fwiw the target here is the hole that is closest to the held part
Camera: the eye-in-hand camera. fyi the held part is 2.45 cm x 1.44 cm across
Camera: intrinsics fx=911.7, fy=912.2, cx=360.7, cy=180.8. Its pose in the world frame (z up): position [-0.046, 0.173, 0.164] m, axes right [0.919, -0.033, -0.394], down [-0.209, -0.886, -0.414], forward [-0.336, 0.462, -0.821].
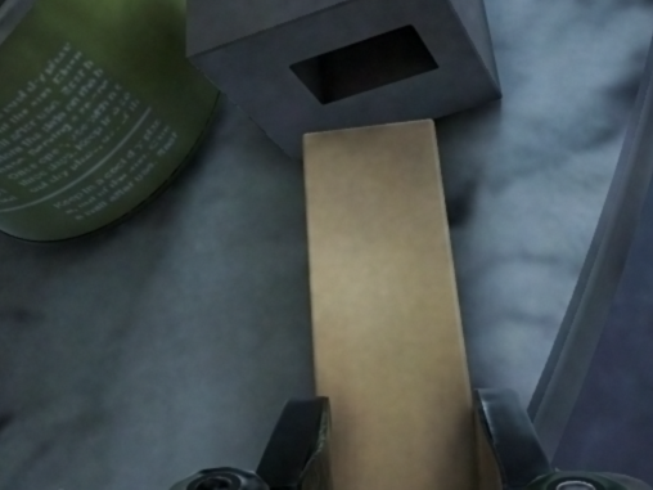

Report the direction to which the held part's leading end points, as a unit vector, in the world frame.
[-0.05, 1.00, -0.02]
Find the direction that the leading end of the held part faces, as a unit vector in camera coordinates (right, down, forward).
[-0.08, -0.87, 0.49]
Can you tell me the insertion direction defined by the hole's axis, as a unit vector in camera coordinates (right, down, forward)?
[-0.09, -0.87, 0.48]
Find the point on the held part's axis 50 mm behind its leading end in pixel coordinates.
x=395, y=404
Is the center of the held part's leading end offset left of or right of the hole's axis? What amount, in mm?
Left, 0.5 mm
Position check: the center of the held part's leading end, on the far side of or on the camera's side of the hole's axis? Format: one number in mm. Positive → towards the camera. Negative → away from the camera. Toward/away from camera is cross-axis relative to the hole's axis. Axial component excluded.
-1.7
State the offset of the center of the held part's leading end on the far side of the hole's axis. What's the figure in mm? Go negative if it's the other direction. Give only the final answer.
1.7
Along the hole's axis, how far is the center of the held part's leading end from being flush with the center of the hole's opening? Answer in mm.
16.9 mm
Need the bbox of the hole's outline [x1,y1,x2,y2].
[287, 23, 439, 105]
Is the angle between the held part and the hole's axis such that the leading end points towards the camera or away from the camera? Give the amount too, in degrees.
Away, 0.7°
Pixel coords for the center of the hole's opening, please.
x=364, y=66
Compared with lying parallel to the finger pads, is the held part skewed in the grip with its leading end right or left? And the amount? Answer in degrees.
Left, 3.3°
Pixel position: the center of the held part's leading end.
x=370, y=144
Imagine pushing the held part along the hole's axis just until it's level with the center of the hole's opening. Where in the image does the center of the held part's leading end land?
x=362, y=72
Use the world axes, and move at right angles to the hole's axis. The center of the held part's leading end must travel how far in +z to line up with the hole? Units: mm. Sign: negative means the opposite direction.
1.5
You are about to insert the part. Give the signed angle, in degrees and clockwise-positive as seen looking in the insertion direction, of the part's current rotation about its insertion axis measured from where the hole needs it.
+17.7°
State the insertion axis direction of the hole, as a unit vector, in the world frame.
[-0.06, 1.00, 0.00]
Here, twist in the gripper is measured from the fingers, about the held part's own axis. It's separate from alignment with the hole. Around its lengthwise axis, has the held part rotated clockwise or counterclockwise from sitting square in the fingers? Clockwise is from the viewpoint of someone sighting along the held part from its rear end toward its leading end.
Counterclockwise
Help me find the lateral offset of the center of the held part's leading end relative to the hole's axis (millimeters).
1.8 mm
